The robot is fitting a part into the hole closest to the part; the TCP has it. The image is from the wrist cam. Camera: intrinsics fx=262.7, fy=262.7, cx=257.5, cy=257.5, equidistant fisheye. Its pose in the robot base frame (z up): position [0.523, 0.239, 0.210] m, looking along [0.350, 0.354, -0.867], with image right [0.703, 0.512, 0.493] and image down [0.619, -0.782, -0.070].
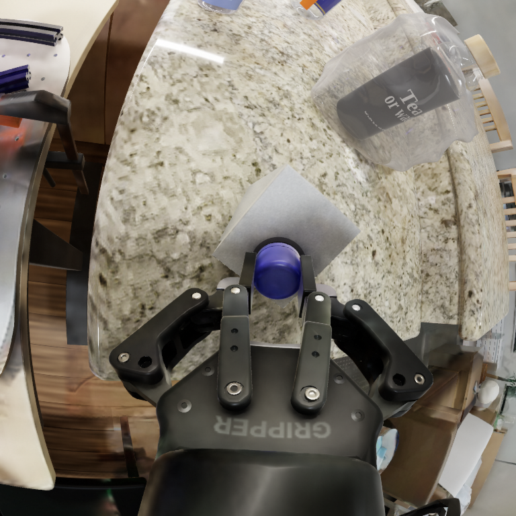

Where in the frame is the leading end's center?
[278, 262]
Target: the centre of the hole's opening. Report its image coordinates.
[278, 263]
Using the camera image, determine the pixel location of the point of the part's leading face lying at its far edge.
[277, 280]
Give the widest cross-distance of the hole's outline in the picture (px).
46 px
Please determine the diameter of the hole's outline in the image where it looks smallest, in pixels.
42 px
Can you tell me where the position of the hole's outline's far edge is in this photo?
[277, 283]
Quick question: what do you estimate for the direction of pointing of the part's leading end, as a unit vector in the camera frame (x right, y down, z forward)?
[0.08, -0.52, 0.85]
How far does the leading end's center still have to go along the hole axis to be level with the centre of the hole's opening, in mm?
6 mm
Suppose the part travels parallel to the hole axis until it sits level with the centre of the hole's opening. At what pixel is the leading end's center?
[278, 259]
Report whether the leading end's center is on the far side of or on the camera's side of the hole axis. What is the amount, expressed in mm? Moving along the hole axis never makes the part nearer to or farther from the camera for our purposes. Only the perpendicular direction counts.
camera's side, 3 mm
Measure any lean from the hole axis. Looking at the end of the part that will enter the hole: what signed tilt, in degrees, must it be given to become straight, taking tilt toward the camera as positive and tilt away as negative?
-10°
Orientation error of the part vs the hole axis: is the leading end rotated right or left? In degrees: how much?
0 degrees
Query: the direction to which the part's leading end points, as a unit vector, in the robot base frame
[0.03, 0.75, -0.66]
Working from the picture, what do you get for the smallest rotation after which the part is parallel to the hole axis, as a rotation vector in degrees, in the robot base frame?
[-7, -4, -5]
